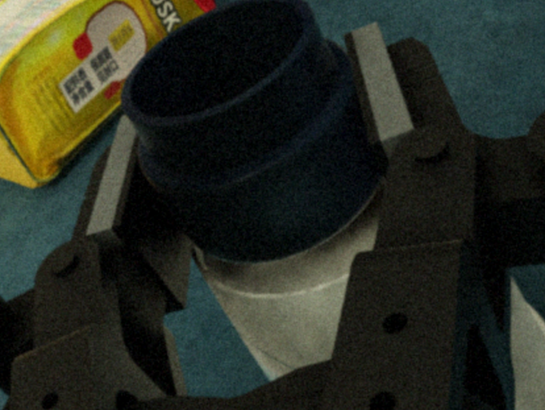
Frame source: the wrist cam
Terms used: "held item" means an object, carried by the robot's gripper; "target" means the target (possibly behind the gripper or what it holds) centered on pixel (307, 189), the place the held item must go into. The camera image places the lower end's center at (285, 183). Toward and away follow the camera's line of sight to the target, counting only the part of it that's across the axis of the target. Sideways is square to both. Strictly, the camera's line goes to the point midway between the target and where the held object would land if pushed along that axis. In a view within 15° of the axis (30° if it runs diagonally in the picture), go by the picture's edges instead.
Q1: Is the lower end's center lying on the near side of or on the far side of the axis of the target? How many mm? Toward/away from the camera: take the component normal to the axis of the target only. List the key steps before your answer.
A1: Lower end at (285, 183), target at (307, 189)
Gap along the axis ≈ 6.0 mm
Pushed straight in, it lands at (298, 204)
Its miss has a component of 8.2 px to the near side
Scale that way ≈ 3.15 px/mm
Offset = 8.2 / 3.15 = 2.6 mm
Answer: 2.6 mm to the near side
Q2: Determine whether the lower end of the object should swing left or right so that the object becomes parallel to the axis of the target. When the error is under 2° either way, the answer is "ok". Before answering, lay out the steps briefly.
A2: Lower end at (285, 183)
30 mm back along its center line: (216, 58)
If it were straight, that would be at (212, 58)
The difference has a component of 3.6 px right
At about 5.93 px/mm, that's 3.6 / 5.93 = 0.6 mm
Its back end leans asin(0.6 / 30) = 1° that way, so its lower end points left
Answer: ok
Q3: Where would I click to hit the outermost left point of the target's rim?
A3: (194, 252)
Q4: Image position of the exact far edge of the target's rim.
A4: (271, 129)
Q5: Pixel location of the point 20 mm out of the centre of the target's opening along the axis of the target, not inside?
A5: (264, 113)
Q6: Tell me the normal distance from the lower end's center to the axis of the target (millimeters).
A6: 4.1
